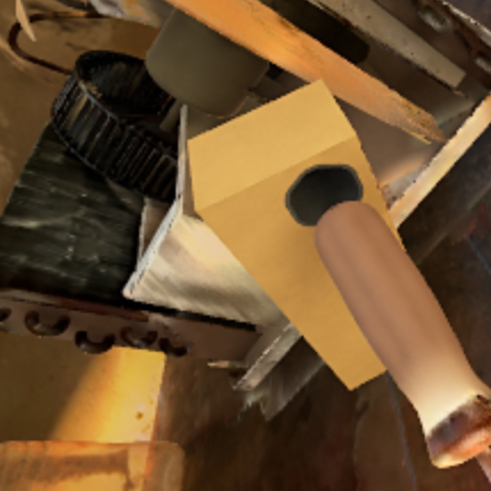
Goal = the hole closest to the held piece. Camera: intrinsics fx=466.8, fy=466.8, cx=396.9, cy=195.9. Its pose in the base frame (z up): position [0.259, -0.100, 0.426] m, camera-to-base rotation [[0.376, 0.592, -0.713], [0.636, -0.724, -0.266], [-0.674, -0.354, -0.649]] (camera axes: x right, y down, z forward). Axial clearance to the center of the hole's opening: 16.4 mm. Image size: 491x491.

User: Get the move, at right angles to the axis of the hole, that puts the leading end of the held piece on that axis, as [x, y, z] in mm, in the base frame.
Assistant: [0.0, -1.8, 0.3]
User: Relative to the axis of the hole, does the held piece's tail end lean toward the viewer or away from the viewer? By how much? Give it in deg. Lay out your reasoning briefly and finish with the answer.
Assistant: Leading end at x=338, y=215
50 mm back along its center line: x=397, y=312
If it were straight, that would be at x=378, y=303
The difference has a component of 22.4 px away from the viewer
At about 1.56 px/mm, that's 22.4 / 1.56 = 14.4 mm
Its tail end leans asin(14.4 / 50) = 17° that way, so its leading end points toward the viewer
=> away, 17 deg
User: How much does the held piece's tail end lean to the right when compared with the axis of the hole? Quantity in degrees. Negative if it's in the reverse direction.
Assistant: 6
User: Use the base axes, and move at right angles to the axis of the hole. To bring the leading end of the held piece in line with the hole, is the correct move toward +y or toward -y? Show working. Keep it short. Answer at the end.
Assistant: Move to the right ≈ -1.6 mm, along [0.00, 0.83, -0.55]
Move away from the viewer ≈ 0.7 mm, along [0.00, -0.55, -0.83]
y: -1.6 × 0.83 + 0.7 × -0.55 = -1.7 mm
=> -y
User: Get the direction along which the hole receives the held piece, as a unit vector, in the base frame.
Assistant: [-1.00, 0.00, 0.00]
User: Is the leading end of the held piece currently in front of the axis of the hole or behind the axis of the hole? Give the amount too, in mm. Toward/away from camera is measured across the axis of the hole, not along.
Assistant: in front, 0.7 mm
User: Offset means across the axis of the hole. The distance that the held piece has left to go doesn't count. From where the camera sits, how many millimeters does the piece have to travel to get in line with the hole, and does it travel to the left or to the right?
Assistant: 1.6 mm, to the left
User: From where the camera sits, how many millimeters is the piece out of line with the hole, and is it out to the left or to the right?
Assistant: 1.6 mm, to the right
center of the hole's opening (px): x=325, y=196
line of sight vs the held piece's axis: 60 deg
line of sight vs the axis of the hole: 40 deg
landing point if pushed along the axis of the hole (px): x=328, y=193
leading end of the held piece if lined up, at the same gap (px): x=335, y=218
